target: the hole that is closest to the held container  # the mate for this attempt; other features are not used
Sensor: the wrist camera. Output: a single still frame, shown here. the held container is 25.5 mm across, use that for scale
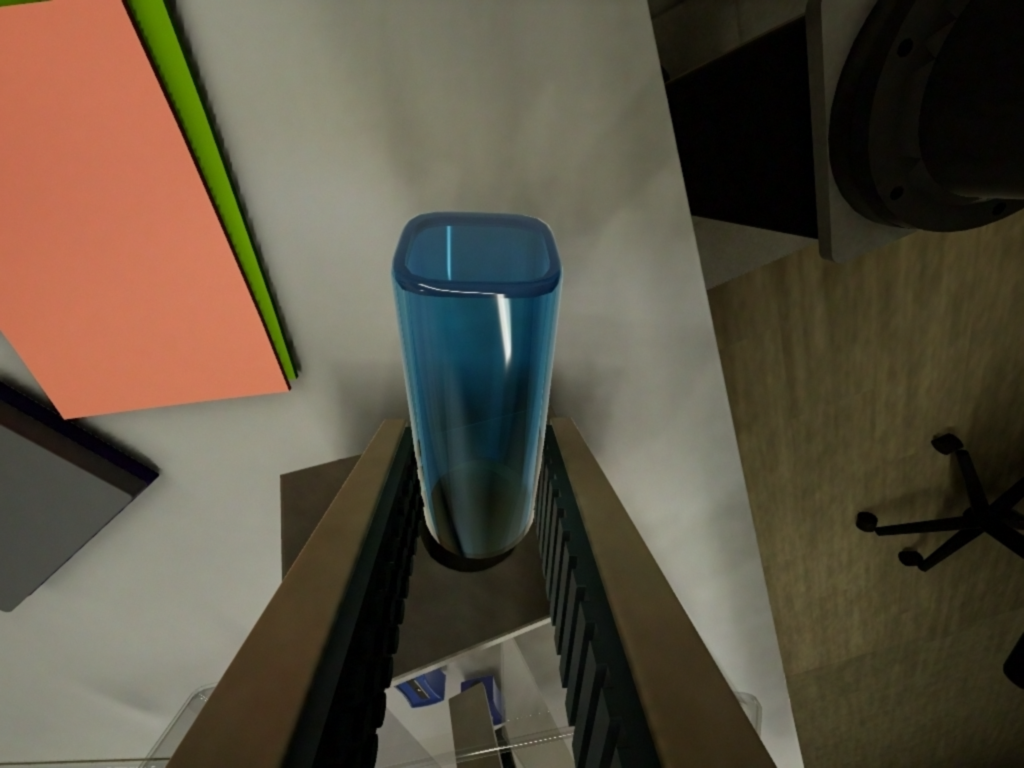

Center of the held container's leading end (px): (480,502)
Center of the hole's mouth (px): (471,515)
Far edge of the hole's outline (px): (471,466)
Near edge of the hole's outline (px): (471,572)
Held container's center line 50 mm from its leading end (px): (479,329)
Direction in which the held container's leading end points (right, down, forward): [-0.05, 0.71, 0.71]
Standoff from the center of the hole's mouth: 19 mm
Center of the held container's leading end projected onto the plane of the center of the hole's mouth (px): (479,525)

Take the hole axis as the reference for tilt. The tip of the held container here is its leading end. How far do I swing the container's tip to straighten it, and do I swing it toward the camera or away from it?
9.2°, away from the camera

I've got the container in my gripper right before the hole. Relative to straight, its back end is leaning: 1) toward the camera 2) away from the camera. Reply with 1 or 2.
2

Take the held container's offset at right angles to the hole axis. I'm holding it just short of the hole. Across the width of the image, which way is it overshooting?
To the right.

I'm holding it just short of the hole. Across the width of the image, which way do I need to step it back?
To the left.

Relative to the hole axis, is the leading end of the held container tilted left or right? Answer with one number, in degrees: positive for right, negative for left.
0.3

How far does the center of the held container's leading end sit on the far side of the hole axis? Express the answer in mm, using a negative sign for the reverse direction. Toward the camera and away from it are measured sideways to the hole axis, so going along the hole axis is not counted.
-3
